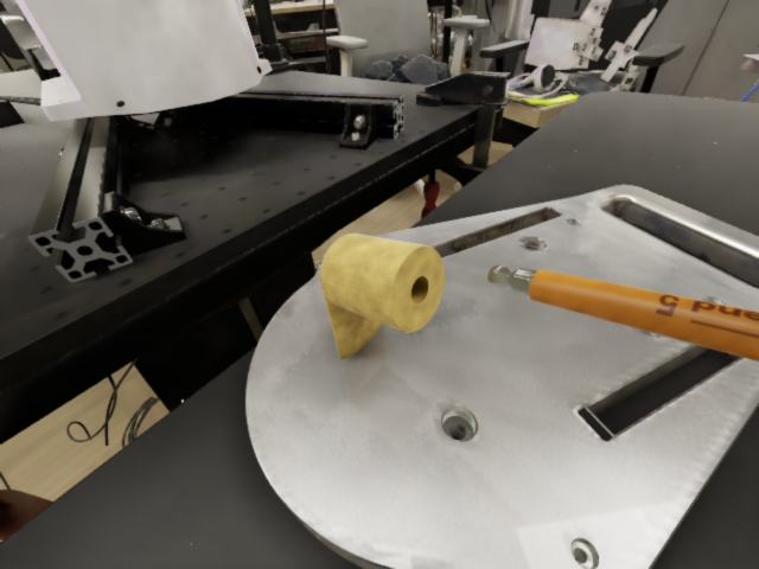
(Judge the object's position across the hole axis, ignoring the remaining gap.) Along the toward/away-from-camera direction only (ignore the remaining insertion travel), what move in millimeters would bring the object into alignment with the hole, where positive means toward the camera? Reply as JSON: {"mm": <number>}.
{"mm": -1}

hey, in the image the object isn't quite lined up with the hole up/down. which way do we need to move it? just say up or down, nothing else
down

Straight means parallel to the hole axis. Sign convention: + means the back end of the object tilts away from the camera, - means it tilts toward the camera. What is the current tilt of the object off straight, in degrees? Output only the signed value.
-4.7

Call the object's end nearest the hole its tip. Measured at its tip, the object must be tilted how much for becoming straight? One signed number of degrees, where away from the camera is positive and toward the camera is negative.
-4.7°

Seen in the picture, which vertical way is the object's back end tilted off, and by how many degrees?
Down, 1.8°

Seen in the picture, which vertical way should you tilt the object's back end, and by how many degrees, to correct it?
Up, 1.8°
